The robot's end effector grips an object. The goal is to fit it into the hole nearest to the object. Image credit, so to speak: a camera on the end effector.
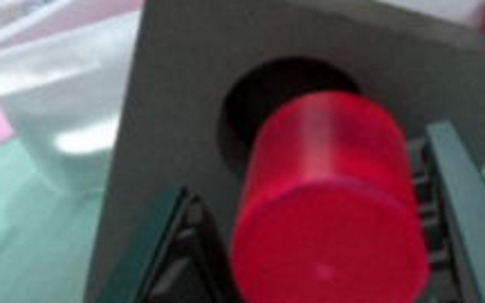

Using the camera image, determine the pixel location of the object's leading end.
[329, 159]
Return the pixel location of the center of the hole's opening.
[294, 130]
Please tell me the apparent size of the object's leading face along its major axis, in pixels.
153 px
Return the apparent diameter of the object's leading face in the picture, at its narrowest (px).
129 px
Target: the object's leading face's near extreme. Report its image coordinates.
[321, 90]
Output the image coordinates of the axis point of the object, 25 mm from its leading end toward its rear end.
[329, 252]
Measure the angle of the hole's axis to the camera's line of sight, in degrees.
24°
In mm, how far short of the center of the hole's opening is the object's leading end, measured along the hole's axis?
8 mm
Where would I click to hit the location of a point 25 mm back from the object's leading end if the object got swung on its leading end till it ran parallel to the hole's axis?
[342, 237]
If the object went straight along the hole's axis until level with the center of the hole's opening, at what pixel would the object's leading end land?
[326, 140]
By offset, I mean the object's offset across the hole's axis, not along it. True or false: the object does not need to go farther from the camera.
True
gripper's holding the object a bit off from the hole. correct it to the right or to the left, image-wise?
to the left
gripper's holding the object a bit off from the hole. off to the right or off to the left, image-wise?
to the right
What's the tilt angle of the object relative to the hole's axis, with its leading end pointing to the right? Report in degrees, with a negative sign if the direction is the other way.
5
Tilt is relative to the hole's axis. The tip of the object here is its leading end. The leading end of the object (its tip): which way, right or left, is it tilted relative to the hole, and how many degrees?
Right, 5°
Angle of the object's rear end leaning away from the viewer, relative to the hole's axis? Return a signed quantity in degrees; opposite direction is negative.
5
